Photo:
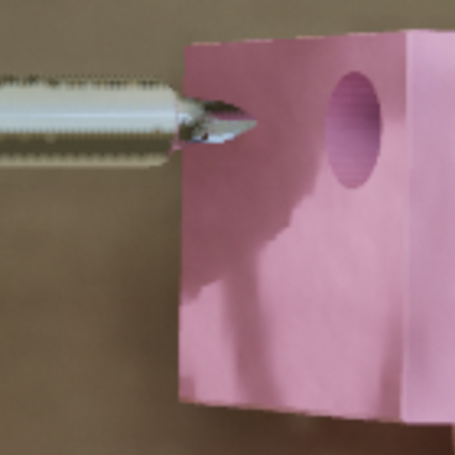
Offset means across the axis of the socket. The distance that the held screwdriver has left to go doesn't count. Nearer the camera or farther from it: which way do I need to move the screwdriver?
Farther from it.

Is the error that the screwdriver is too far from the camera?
No

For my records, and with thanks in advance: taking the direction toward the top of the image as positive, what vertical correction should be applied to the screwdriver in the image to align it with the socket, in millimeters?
-1 mm
